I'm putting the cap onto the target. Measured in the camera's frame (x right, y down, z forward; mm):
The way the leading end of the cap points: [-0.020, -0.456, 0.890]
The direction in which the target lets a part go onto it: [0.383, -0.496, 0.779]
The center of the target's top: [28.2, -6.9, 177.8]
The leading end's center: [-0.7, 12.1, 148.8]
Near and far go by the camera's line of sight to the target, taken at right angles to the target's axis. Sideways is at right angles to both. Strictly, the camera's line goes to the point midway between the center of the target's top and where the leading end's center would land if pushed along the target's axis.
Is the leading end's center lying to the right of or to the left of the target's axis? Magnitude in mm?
12 mm left
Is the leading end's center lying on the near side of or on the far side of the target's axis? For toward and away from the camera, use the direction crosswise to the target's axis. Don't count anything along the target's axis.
far side
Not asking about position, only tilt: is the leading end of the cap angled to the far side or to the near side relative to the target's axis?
far side
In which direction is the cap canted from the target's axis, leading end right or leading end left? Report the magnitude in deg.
19° left
